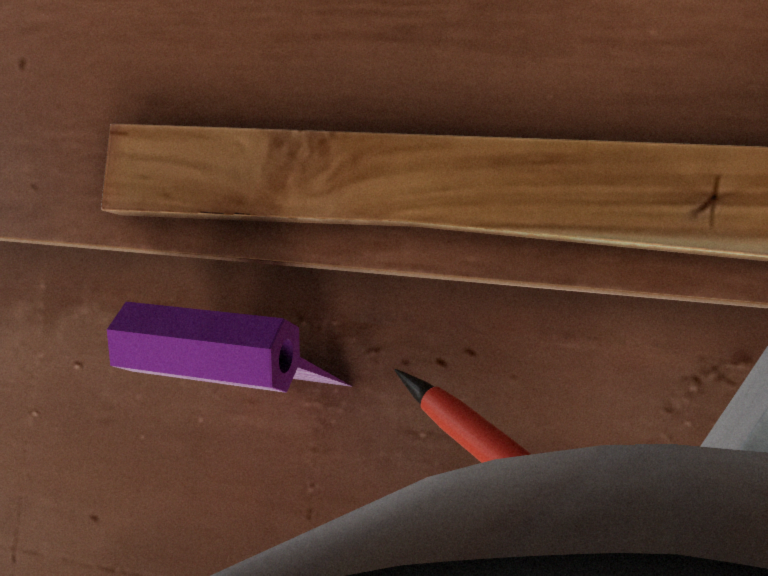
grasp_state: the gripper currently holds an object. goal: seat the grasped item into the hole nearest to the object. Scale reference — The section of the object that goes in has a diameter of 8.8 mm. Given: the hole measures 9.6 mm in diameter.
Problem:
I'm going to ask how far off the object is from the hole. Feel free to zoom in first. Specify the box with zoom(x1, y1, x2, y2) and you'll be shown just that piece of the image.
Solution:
zoom(240, 250, 520, 530)
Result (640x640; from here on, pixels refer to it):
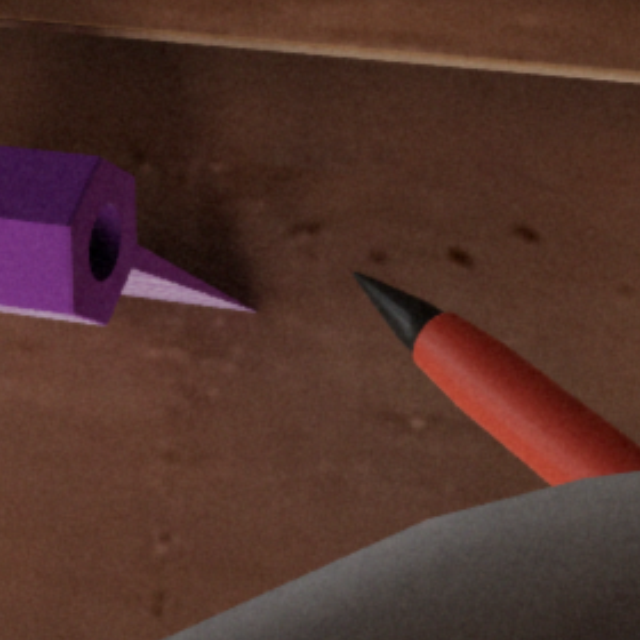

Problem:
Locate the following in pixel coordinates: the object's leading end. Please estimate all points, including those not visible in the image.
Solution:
(354, 273)

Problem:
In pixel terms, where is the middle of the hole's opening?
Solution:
(105, 242)

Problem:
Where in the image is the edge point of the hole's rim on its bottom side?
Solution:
(100, 282)

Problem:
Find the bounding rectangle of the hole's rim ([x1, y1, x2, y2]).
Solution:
[89, 203, 121, 282]

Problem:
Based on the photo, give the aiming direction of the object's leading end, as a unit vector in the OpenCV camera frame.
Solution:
[-0.66, -0.47, 0.59]

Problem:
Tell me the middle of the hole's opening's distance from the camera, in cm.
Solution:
20.4 cm

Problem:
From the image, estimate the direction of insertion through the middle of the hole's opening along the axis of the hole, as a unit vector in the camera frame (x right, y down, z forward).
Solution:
[-0.96, -0.09, 0.27]

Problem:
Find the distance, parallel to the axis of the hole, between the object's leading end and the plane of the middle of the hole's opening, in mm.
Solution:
32 mm

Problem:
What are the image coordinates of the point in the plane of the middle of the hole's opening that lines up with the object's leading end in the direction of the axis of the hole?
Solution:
(110, 243)

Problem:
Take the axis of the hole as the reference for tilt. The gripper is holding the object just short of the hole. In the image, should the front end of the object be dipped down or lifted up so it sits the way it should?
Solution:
down

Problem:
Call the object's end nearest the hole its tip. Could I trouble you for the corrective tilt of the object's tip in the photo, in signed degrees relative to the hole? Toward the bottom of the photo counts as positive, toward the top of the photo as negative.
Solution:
+27°

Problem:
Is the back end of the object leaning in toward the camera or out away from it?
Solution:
toward

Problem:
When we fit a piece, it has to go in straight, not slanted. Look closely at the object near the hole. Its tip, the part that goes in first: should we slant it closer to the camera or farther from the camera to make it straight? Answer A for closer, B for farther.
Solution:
A

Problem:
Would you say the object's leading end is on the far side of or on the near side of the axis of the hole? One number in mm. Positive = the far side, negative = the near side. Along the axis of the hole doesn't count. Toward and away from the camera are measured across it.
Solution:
2
